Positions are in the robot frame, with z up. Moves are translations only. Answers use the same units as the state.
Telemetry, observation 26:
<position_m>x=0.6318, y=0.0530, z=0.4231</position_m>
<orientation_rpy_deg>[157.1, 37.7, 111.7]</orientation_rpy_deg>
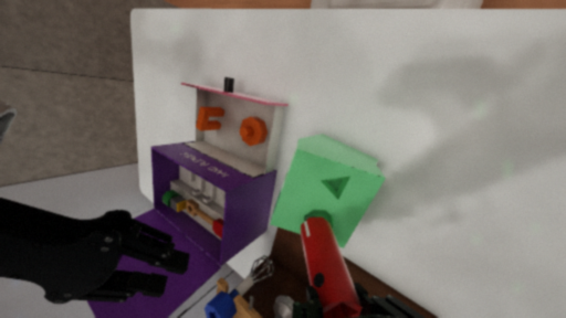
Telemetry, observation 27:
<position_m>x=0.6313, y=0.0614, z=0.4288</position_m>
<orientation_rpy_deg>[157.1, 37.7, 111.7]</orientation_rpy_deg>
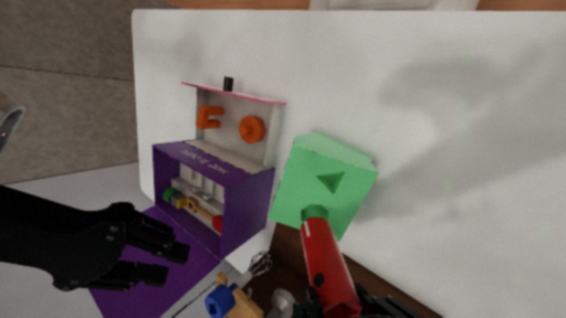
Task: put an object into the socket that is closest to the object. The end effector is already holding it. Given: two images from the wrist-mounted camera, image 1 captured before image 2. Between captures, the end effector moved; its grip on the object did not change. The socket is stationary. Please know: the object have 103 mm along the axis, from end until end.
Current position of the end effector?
x=0.6313, y=0.0614, z=0.4288
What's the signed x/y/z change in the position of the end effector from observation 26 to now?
x=-0.0005, y=0.0084, z=0.0057
